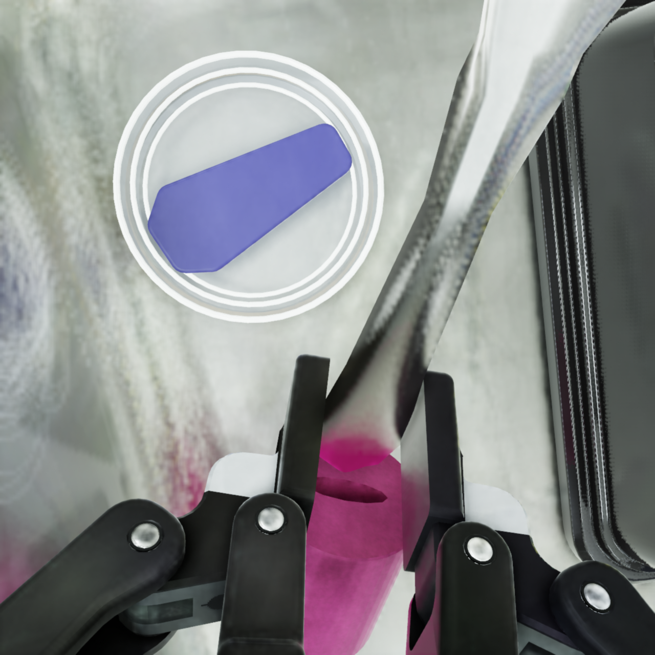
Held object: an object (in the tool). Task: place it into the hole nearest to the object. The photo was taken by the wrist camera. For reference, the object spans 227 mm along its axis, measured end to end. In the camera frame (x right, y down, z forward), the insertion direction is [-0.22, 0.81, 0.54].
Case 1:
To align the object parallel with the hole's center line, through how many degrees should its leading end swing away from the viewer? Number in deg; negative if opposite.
-21.1

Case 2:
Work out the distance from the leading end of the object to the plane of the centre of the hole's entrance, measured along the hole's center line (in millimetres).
16.3

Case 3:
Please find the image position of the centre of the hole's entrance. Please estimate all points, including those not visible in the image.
[345, 489]

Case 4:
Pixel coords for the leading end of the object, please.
[344, 461]

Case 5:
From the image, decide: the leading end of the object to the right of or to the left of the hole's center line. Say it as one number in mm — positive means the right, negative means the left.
-2.4

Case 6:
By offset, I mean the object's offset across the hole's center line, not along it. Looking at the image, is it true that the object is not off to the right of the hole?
Yes

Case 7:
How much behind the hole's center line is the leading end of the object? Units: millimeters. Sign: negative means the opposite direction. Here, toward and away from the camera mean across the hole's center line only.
-6.4

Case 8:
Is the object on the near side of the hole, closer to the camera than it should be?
Yes

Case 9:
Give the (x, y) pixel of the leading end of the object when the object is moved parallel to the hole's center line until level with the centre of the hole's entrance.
[331, 503]

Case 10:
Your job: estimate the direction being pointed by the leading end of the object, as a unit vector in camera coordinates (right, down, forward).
[-0.16, 0.56, 0.81]

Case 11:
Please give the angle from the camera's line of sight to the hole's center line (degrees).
44.0

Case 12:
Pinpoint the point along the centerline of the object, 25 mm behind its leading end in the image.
[364, 417]

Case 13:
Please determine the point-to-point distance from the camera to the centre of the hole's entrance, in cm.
18.6 cm
